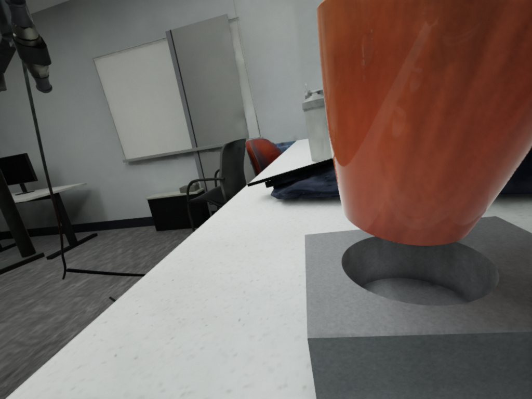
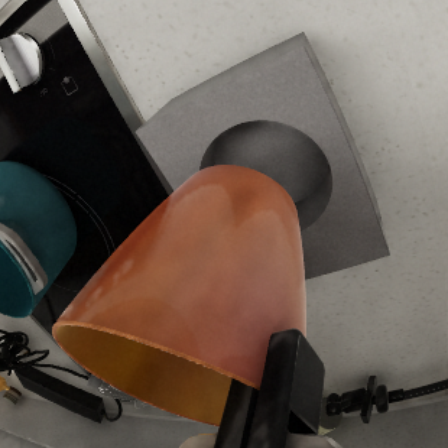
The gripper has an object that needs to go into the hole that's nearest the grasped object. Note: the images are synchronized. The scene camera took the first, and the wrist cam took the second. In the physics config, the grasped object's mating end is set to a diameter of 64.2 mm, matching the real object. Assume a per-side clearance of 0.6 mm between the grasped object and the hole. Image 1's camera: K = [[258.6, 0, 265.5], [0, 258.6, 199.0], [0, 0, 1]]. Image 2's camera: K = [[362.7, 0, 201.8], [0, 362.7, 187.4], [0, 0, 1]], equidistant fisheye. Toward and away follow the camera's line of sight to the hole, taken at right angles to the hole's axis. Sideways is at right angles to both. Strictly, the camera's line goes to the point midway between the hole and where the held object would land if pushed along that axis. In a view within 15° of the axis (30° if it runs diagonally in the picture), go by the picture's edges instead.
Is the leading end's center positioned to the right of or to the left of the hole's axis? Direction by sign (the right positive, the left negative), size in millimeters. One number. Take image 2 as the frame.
-8.2
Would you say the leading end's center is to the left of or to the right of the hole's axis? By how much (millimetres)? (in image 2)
8.2 mm left
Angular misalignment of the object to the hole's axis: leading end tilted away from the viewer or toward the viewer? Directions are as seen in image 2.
Toward
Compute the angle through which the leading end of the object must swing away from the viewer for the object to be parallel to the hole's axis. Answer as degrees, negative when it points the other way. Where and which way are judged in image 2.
12
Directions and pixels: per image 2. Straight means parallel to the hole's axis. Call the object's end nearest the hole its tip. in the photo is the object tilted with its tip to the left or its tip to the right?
right
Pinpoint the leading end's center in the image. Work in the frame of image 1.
(400, 214)
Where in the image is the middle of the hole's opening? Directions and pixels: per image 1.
(410, 261)
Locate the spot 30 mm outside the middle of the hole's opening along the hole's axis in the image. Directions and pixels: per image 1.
(408, 203)
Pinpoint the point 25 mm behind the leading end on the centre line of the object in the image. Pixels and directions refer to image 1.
(411, 160)
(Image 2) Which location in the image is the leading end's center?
(238, 210)
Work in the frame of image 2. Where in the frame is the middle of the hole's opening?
(264, 184)
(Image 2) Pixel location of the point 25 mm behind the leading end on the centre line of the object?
(221, 257)
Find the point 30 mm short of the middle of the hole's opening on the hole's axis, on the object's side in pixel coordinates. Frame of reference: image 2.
(256, 220)
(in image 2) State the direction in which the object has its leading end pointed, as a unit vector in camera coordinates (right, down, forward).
[0.32, -0.65, 0.68]
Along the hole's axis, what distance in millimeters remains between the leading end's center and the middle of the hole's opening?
27.5 mm
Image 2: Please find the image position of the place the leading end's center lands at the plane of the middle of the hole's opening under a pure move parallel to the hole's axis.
(248, 179)
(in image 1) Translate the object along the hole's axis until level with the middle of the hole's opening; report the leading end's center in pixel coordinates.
(402, 268)
